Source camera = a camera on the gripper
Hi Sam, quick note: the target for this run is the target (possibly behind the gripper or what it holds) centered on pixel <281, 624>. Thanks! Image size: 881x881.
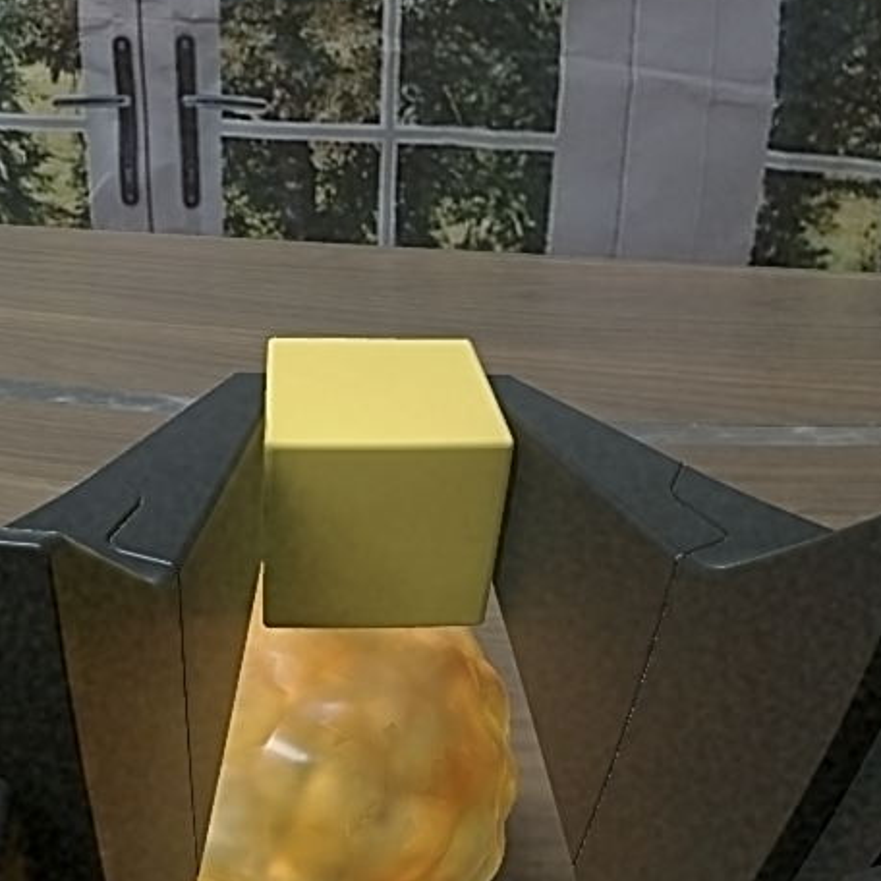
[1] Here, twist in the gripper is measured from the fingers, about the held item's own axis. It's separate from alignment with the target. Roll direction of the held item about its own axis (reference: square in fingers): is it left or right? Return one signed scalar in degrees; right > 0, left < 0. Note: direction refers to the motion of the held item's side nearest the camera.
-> 0.5

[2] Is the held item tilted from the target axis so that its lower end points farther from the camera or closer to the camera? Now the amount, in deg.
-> Farther, 1.4 degrees

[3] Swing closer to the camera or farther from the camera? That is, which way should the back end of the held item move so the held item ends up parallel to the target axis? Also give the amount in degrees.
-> Farther, 1.4 degrees

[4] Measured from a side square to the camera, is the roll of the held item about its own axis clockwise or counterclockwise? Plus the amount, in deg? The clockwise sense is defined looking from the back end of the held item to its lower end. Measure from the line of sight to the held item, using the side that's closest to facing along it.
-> Counterclockwise, 7.2 degrees

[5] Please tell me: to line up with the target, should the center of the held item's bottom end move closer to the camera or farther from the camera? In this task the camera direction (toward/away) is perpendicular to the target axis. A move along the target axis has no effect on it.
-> Farther

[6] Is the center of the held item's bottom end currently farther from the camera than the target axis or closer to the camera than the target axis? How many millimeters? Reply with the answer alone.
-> Closer, 14 mm

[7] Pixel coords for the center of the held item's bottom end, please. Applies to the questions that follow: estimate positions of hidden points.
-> (366, 563)

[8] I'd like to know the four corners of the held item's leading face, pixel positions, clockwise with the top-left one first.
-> (266, 505), (451, 504), (484, 627), (262, 630)

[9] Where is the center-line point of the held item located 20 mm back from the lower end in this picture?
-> (377, 421)

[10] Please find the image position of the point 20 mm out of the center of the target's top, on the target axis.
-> (282, 513)

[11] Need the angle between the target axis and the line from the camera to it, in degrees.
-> 49.1 degrees

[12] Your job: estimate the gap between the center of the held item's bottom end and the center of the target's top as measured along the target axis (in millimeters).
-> 22 mm

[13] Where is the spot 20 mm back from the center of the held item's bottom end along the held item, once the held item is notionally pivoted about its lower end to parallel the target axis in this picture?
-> (375, 419)

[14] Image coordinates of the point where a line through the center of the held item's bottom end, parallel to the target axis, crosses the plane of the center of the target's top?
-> (357, 691)
